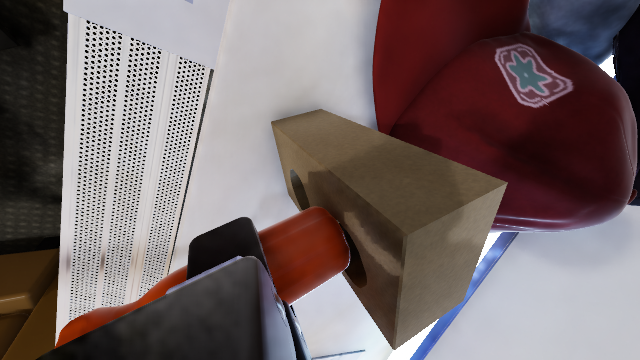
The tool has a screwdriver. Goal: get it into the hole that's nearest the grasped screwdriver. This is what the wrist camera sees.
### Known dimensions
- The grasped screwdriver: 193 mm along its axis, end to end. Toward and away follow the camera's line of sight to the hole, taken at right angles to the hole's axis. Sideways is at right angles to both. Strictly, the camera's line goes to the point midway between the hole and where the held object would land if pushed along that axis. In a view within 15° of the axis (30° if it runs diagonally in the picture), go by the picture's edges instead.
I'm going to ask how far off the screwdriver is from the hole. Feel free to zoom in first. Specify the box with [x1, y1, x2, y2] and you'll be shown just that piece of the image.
[210, 120, 420, 330]
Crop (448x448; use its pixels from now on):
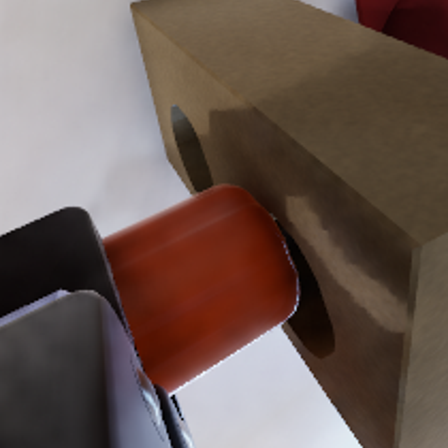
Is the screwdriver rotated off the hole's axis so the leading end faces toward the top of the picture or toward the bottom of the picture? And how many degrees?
Up, 3.6°
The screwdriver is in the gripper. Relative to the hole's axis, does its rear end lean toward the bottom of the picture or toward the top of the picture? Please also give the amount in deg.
Down, 3.6°
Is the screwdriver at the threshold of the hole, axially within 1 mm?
Yes
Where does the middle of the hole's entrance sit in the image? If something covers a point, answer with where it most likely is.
[287, 282]
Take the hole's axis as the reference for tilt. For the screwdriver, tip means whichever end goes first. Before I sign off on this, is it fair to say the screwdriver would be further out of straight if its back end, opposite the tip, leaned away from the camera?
No
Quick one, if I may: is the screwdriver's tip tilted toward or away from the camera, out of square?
Away
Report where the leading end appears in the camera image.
[267, 242]
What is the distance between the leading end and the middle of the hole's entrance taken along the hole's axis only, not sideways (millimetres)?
0.6 mm
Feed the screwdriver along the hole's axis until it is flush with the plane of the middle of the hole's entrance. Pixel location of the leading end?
[270, 241]
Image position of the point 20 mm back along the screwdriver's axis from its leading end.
[176, 292]
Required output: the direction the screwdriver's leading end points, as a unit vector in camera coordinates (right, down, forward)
[0.86, -0.37, 0.35]
